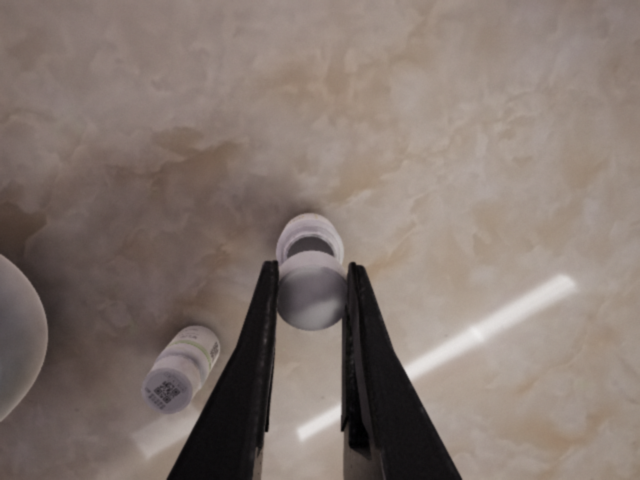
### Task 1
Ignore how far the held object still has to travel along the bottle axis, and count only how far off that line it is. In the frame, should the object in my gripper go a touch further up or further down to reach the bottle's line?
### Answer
up

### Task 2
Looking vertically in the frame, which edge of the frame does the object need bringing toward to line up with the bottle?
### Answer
The top edge

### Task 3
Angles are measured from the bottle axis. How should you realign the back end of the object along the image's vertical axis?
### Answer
Tilt it up

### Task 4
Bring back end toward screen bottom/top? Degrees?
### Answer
Toward screen top, 13°

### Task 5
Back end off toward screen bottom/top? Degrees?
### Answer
Toward screen bottom, 13°
